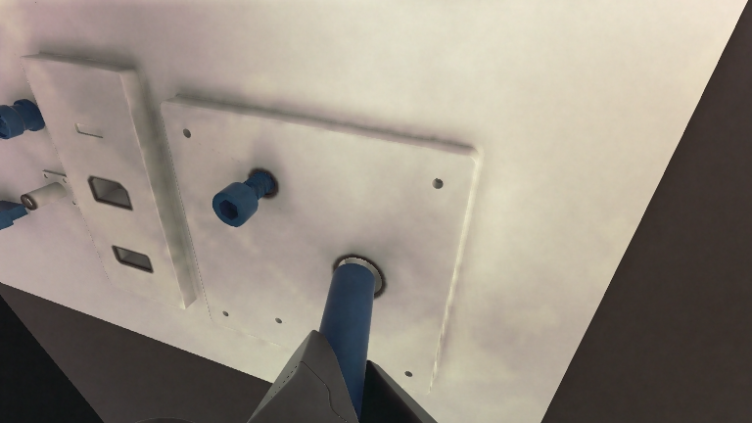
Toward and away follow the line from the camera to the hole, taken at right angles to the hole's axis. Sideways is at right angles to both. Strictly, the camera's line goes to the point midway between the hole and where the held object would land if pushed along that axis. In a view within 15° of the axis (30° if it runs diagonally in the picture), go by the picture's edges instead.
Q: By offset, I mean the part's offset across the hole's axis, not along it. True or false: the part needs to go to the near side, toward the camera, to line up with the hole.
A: False
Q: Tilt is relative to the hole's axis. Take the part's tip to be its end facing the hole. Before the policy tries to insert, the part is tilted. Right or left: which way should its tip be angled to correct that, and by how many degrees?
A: Right, 14 degrees
